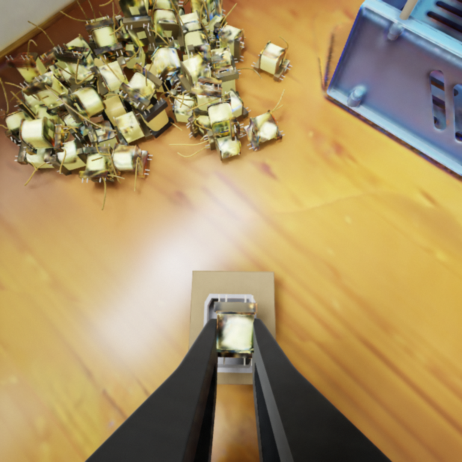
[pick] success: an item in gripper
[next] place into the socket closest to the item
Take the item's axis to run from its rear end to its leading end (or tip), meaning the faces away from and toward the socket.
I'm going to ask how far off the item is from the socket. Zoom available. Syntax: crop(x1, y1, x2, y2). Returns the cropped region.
crop(160, 250, 310, 400)
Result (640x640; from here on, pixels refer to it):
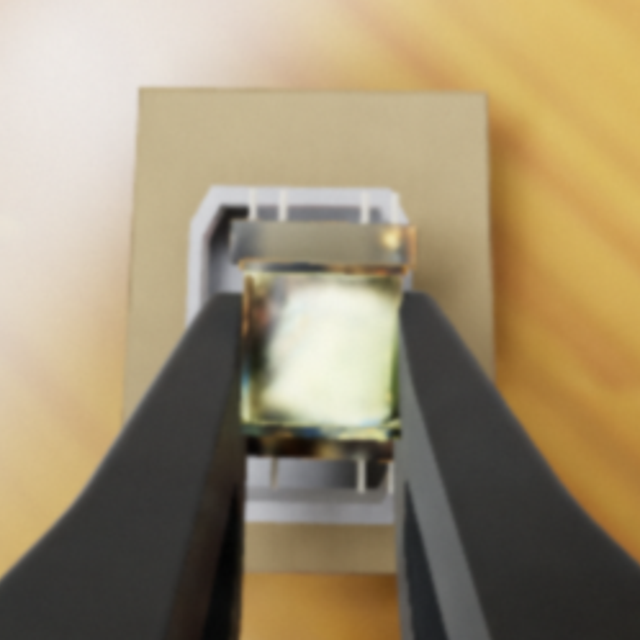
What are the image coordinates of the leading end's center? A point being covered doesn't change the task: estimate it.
x=321, y=334
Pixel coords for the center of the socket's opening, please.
x=298, y=349
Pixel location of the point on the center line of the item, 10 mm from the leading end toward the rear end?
x=321, y=344
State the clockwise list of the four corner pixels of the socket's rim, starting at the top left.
x=203, y=203, x=398, y=206, x=400, y=504, x=192, y=500
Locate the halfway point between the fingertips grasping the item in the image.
x=319, y=345
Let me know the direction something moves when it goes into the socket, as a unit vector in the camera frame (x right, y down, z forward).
[0.02, 0.27, 0.96]
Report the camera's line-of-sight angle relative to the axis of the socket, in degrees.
4.3
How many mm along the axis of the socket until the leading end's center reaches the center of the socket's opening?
Unclear from nearly end-on: probably 15 to 30 mm. A look from the side would settle it.
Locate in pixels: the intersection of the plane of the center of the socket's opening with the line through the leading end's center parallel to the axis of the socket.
x=322, y=321
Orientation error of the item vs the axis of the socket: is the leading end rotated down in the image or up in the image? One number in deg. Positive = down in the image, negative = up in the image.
-1.1
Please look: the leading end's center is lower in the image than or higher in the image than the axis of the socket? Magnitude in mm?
2.9 mm higher
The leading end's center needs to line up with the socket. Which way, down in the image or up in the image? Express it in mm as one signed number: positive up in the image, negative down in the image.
-2.9
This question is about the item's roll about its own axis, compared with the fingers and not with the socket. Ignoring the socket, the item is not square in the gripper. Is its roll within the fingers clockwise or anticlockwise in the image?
Clockwise
